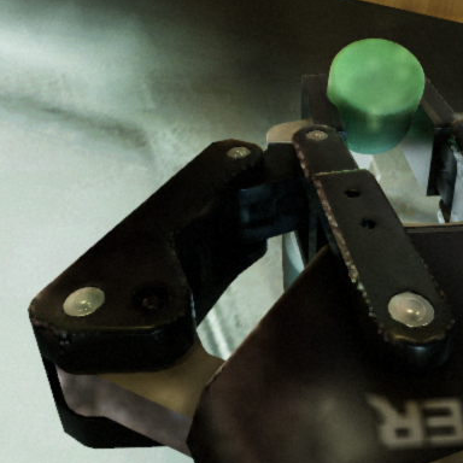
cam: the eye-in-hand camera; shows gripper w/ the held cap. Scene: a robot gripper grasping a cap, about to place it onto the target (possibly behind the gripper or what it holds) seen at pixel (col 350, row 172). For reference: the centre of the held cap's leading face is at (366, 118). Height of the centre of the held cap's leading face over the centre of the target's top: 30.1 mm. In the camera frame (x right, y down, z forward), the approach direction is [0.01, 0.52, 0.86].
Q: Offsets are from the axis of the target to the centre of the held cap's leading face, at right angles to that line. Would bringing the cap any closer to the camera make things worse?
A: No

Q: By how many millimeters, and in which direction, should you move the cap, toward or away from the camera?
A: 4 mm toward the camera
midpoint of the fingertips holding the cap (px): (359, 102)
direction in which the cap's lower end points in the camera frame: [0.00, 0.52, 0.85]
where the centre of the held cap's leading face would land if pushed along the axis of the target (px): (354, 162)
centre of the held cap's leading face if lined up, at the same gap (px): (361, 129)
